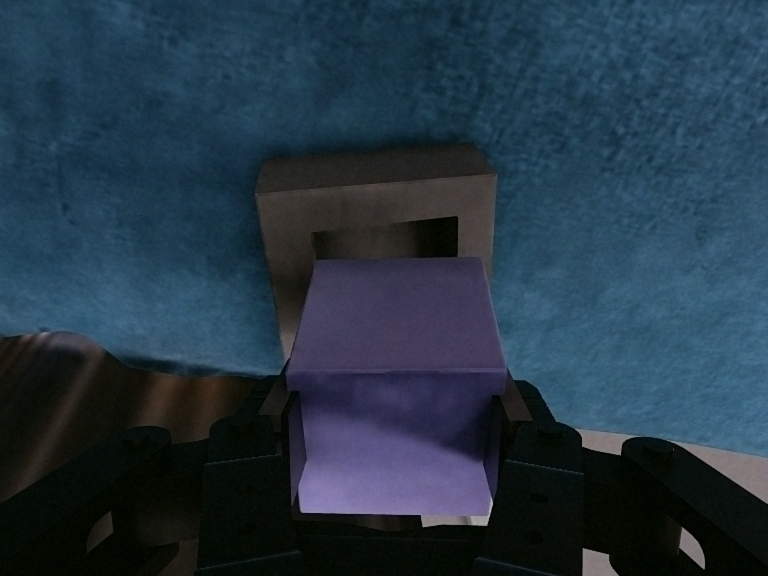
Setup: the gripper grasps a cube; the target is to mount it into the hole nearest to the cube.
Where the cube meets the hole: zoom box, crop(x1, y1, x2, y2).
crop(170, 110, 590, 530)
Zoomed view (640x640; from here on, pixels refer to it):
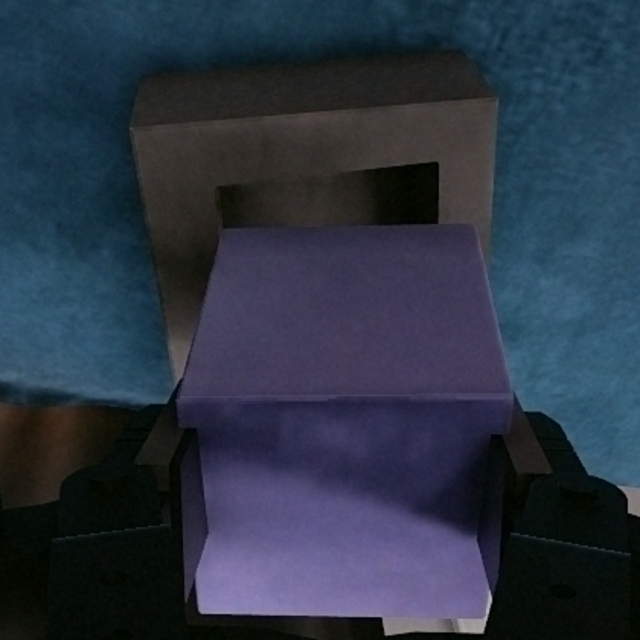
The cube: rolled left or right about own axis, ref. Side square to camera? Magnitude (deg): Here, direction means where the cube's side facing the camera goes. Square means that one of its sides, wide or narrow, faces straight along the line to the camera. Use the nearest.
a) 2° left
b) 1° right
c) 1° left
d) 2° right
a
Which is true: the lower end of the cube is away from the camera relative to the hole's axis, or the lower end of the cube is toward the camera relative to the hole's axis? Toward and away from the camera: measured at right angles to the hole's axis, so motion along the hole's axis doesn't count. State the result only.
toward
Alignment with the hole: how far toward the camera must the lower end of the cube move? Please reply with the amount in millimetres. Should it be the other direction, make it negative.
-6
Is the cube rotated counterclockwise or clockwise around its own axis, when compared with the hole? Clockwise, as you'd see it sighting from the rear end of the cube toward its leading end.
clockwise
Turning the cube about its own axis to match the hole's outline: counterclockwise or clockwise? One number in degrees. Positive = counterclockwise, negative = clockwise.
2
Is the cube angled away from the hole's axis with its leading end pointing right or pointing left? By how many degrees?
right, 8°
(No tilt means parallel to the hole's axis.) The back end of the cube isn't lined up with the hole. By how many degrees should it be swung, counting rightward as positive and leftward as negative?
+8°
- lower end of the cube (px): (345, 328)
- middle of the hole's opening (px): (329, 271)
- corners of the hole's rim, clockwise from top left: (208, 182), (439, 162), (435, 349), (232, 369)
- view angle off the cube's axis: 36°
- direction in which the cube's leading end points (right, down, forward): [0.04, -0.53, 0.84]
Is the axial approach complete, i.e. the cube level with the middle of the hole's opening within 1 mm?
no
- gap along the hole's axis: 33 mm
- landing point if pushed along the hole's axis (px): (329, 250)
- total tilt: 8°
